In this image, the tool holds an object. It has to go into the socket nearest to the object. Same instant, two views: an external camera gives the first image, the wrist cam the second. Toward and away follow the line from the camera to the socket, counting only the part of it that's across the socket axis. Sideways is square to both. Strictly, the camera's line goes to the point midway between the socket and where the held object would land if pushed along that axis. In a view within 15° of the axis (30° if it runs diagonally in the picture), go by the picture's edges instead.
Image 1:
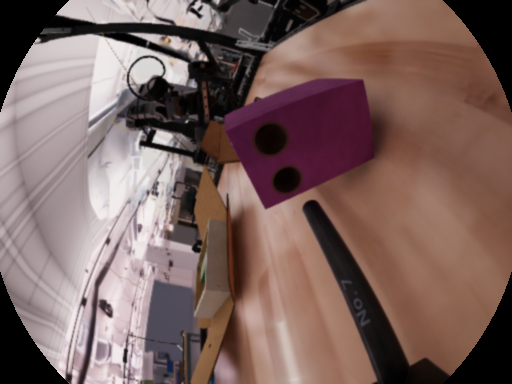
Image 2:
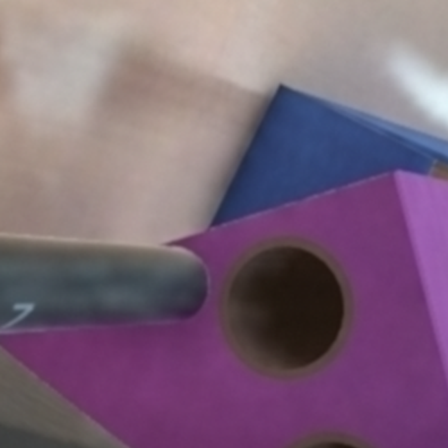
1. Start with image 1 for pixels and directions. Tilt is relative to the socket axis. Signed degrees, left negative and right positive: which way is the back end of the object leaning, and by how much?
-1.5°
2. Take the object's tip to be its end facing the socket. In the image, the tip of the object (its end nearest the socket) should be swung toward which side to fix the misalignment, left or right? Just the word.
left
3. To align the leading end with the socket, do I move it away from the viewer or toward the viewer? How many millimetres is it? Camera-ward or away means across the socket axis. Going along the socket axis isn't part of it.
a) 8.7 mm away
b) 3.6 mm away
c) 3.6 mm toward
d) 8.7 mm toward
c
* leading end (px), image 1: (308, 204)
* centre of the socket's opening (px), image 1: (287, 180)
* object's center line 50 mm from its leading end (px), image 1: (374, 329)
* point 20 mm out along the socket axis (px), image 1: (303, 206)
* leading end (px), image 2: (182, 285)
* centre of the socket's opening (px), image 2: (284, 308)
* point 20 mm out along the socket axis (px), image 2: (203, 310)
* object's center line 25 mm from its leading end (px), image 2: (56, 283)
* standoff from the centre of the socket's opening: 17.4 mm
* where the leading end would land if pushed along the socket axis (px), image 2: (254, 285)
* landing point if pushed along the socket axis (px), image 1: (294, 183)
